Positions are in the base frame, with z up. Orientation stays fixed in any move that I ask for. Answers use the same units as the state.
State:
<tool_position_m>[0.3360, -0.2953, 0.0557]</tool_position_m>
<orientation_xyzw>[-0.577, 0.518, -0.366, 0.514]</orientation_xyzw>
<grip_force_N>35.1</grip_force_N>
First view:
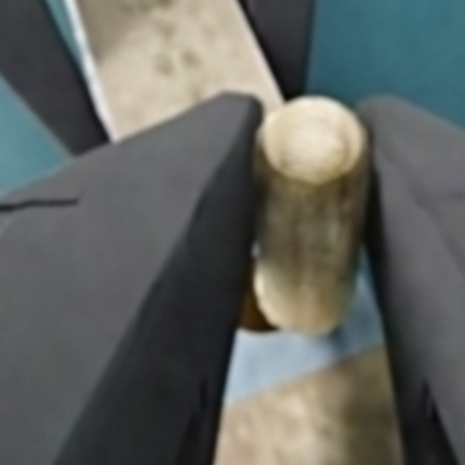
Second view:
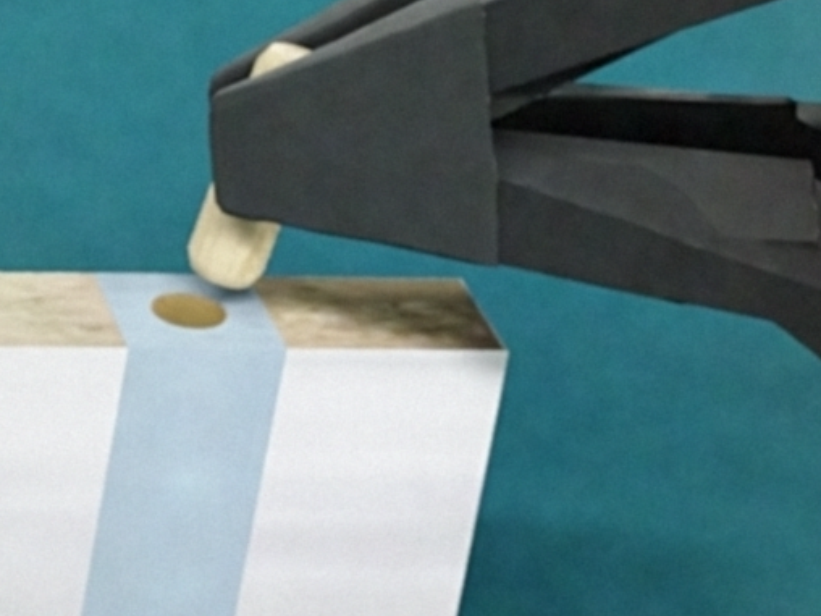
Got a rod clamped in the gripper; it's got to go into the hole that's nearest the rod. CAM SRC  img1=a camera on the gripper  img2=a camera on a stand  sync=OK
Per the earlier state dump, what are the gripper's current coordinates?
[0.3360, -0.2953, 0.0557]
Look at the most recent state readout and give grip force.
35.1 N
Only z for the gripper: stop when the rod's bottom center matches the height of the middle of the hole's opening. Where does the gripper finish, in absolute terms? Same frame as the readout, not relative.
[0.3360, -0.2953, 0.0528]
